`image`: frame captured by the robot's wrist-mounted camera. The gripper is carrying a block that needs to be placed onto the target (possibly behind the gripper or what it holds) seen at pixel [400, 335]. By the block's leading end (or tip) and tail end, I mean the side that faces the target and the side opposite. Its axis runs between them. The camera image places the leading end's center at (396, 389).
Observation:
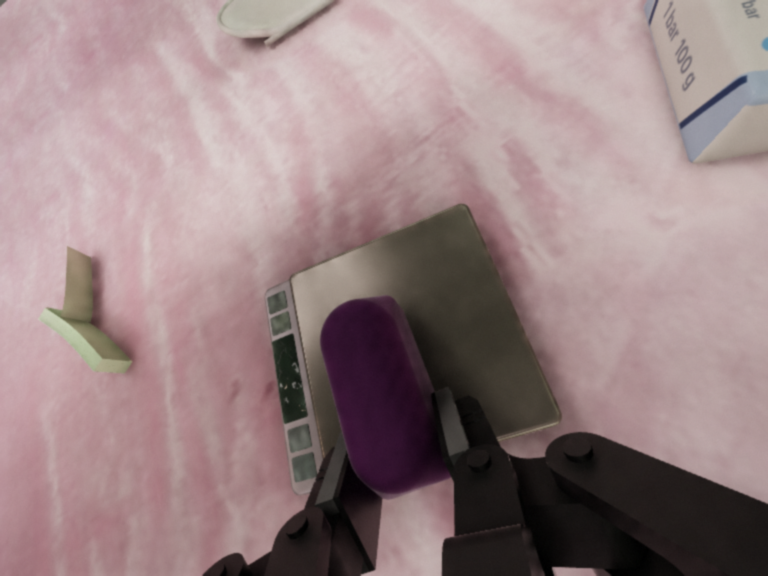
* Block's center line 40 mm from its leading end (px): (366, 386)
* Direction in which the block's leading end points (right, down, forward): [0.25, 0.30, 0.92]
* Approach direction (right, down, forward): [0.30, 0.29, 0.91]
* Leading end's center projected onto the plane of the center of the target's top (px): (400, 389)
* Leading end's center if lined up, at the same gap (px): (396, 333)
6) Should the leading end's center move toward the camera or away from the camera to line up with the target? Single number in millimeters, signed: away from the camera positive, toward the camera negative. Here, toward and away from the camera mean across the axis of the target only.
7
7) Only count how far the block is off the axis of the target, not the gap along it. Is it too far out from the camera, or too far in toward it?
Too far in toward the camera, 7 mm.
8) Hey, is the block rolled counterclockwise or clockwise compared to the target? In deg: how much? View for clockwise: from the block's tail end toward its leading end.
Counterclockwise, 3 degrees
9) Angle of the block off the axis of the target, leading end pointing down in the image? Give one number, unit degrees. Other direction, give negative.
1
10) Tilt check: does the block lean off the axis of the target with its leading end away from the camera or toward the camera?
Away
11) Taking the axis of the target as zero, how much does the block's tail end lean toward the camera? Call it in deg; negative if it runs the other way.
3
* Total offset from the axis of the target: 22 mm
